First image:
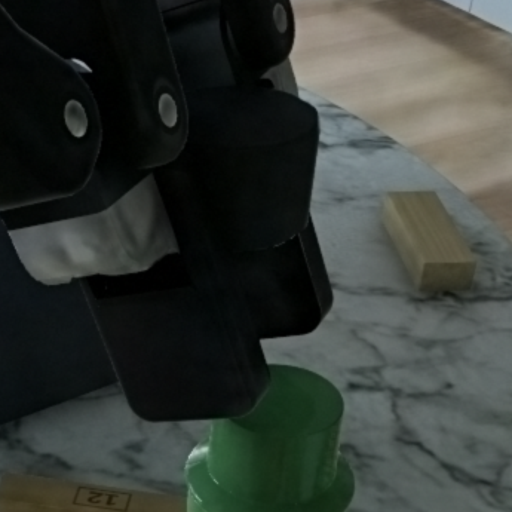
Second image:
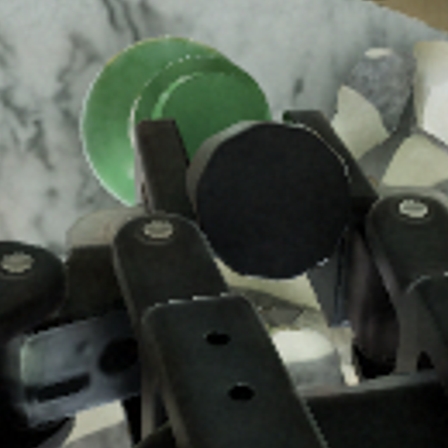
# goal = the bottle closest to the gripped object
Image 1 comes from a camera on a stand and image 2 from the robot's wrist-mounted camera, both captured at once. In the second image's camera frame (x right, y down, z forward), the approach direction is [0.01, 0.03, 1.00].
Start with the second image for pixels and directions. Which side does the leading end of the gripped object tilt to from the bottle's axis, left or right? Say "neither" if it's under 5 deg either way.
neither
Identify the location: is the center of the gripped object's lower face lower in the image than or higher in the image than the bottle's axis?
lower
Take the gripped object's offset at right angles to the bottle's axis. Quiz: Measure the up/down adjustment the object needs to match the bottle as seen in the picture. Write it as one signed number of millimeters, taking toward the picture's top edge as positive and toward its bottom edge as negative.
+10.4 mm
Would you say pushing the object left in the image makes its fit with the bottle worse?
No
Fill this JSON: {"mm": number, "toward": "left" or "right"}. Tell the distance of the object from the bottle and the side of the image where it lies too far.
{"mm": 2.4, "toward": "right"}
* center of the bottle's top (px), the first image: (279, 398)
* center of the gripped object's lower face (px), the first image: (228, 215)
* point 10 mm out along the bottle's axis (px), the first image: (286, 344)
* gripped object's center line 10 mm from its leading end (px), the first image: (233, 148)
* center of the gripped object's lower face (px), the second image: (255, 195)
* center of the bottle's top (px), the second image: (214, 126)
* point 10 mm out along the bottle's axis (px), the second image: (221, 126)
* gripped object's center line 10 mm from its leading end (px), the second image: (267, 200)
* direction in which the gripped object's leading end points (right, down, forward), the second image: [0.00, 0.02, 1.00]
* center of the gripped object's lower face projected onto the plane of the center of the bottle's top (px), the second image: (226, 183)
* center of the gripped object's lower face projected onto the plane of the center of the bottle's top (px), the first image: (214, 385)
